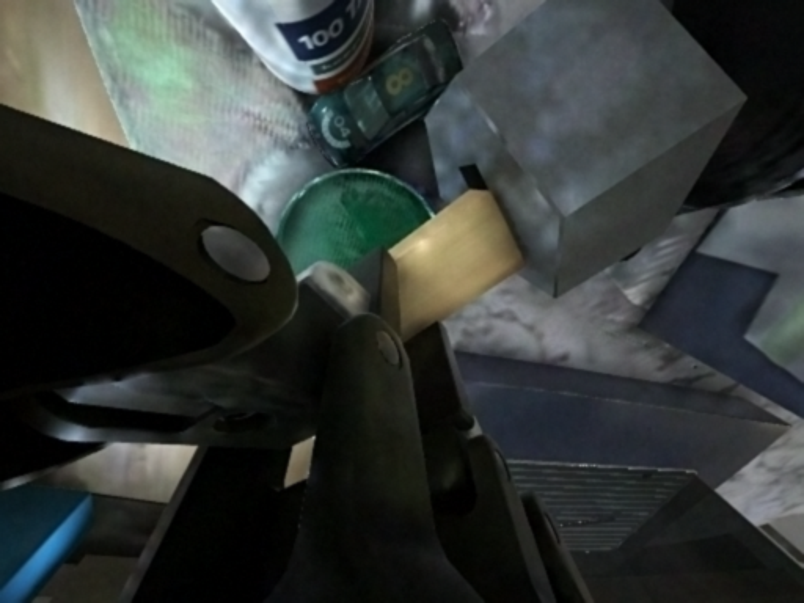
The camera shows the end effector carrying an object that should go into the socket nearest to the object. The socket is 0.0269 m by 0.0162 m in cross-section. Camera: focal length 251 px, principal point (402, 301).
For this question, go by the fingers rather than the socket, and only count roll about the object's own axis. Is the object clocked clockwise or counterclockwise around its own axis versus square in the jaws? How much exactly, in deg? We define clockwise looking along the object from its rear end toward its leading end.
3° counterclockwise

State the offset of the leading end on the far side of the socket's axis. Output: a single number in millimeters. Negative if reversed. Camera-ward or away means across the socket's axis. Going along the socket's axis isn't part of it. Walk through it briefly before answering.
Leading end at (498, 226), socket at (485, 204)
Gap along the axis ≈ 1.7 mm
Pushed straight in, it lands at (504, 222)
Its miss has a component of 5.8 px toward the camera
Scale that way ≈ 1.04 px/mm
Offset = 5.8 / 1.04 = 5.6 mm
=> -5.6

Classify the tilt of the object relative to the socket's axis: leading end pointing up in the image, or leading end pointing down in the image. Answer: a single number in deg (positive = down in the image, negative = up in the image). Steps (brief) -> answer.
Leading end at (498, 226)
30 mm back along its center line: (417, 283)
If it were straight, that would be at (417, 282)
The difference has a component of 1.4 px down in the image
At about 3.09 px/mm, that's 1.4 / 3.09 = 0.5 mm
Its rear end leans asin(0.5 / 30) = 1° that way, so its leading end points up in the image
=> -1

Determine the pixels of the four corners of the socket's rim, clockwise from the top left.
(457, 167), (475, 163), (514, 244), (492, 234)

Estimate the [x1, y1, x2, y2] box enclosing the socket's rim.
[457, 163, 514, 244]

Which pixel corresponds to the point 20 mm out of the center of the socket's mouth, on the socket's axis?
(433, 241)

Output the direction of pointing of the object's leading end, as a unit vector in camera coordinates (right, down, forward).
[0.81, -0.56, -0.17]
